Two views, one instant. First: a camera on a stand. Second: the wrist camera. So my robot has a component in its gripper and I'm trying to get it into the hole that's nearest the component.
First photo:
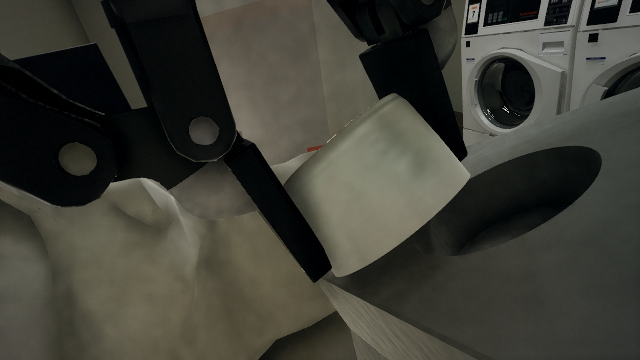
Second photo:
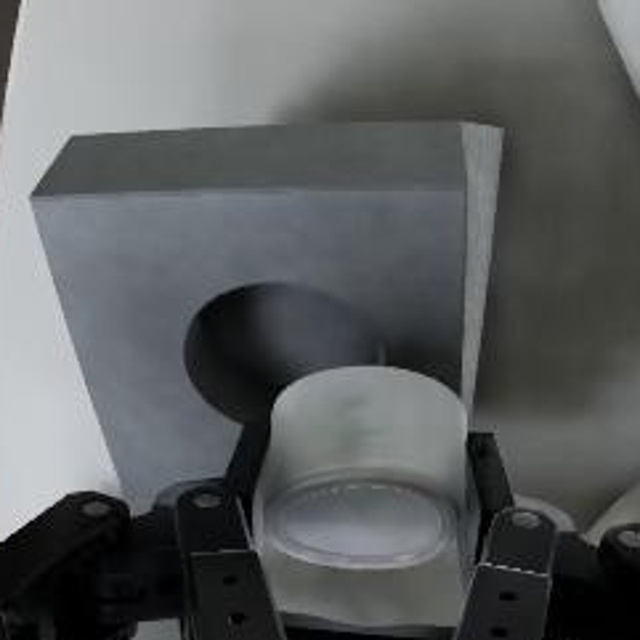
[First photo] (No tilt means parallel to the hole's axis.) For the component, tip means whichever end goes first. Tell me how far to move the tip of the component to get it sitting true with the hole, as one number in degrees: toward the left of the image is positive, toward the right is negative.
4.8°
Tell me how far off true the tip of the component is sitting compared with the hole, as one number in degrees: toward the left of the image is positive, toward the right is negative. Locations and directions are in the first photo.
-4.8°
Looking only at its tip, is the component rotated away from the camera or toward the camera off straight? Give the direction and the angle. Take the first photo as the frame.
Toward the camera, 8.2°
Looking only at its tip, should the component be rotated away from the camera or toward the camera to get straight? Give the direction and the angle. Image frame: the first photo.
Away from the camera, 8.2°
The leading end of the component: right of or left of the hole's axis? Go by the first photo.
Left
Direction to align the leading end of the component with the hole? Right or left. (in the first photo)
Right
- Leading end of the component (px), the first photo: (398, 226)
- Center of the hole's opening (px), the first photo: (490, 198)
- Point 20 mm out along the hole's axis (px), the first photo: (445, 133)
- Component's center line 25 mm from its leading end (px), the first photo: (341, 154)
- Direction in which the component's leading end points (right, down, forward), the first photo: [0.61, 0.79, -0.11]
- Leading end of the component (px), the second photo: (369, 425)
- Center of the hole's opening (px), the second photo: (283, 364)
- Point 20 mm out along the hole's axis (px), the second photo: (273, 429)
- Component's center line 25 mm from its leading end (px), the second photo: (365, 522)
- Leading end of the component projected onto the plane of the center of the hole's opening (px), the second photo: (370, 407)
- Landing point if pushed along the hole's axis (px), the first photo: (410, 243)
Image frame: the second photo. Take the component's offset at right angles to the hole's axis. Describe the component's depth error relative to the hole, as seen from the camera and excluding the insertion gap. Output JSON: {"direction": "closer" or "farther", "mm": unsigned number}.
{"direction": "farther", "mm": 10}
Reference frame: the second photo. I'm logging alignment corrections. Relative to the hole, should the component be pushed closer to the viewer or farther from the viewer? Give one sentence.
It should be pushed closer to the viewer.
